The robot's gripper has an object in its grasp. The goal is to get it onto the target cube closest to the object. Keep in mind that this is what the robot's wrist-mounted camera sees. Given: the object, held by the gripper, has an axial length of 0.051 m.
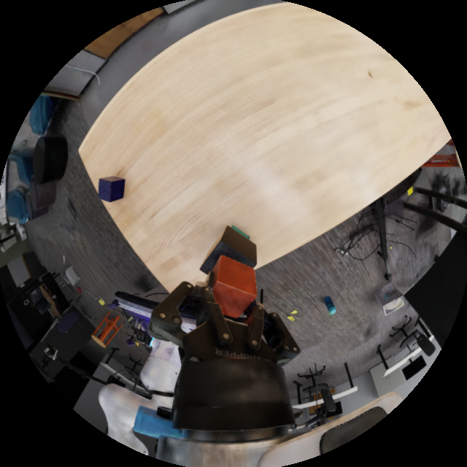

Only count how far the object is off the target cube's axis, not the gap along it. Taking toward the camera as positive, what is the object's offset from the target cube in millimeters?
7.8 mm

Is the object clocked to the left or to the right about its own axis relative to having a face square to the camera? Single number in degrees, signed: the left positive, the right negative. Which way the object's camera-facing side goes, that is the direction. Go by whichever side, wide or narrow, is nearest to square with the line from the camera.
-23

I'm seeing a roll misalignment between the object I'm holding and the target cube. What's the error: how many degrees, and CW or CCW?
8° CCW

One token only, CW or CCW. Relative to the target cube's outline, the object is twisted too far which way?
CCW

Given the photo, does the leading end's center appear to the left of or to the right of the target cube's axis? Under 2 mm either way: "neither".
right

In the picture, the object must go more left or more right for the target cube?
More left

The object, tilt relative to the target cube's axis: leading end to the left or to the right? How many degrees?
left, 6°

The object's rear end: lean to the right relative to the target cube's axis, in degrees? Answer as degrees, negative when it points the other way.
+6

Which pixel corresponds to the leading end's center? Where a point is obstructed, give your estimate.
[230, 274]

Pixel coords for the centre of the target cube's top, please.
[226, 267]

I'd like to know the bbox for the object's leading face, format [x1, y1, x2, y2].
[207, 254, 254, 291]

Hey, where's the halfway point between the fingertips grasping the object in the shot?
[228, 283]

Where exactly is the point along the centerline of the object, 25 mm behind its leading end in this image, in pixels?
[229, 286]

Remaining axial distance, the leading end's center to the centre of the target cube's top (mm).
Can't tell exactly from this far: probably 8 to 34 mm. A closer look would settle it.

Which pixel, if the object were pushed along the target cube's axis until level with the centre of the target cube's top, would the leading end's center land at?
[232, 264]
